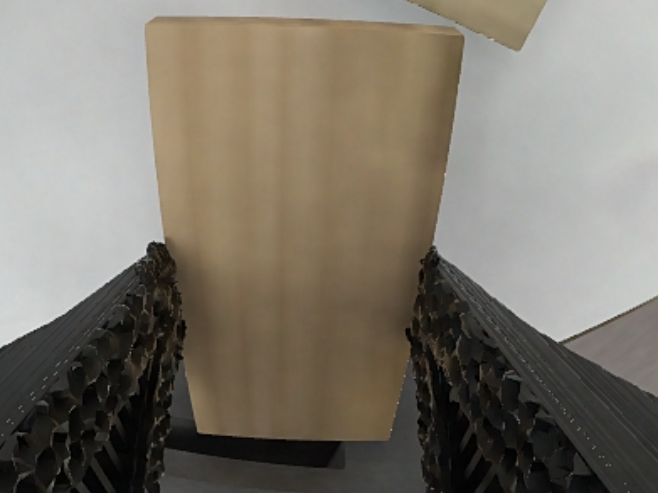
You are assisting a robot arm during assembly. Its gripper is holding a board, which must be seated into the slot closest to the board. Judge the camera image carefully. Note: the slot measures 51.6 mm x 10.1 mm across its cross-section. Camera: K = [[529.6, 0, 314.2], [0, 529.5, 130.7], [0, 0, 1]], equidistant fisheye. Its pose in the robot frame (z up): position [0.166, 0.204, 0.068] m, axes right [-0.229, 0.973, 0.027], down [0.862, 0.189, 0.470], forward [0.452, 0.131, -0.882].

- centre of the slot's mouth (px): (248, 444)
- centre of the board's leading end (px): (293, 431)
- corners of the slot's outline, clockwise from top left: (152, 412), (343, 437), (346, 469), (146, 444)
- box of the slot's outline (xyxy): [146, 412, 346, 469]
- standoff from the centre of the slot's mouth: 9 mm
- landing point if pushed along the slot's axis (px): (286, 447)
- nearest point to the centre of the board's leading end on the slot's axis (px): (253, 427)

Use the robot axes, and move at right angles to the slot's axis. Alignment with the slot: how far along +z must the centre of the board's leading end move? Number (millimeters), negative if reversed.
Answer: 0

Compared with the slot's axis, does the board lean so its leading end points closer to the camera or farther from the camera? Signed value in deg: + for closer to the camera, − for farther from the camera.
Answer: 1

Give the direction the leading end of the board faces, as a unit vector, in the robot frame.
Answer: [0.98, 0.19, 0.07]

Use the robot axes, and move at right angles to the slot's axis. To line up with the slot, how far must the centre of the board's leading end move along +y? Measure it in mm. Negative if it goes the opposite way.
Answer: -10

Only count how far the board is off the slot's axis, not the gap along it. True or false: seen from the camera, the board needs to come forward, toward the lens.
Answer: True

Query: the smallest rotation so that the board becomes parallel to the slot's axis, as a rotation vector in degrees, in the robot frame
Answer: [0, 4, -11]

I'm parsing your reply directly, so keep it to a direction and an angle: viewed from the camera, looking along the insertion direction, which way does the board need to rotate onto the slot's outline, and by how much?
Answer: counterclockwise 2°

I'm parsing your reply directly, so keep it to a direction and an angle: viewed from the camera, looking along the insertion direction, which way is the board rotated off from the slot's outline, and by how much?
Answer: clockwise 2°

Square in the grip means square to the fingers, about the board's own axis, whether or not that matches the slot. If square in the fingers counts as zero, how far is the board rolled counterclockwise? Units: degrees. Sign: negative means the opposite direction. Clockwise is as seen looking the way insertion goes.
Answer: -1

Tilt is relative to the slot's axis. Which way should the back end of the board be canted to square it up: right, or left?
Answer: It should be canted right.
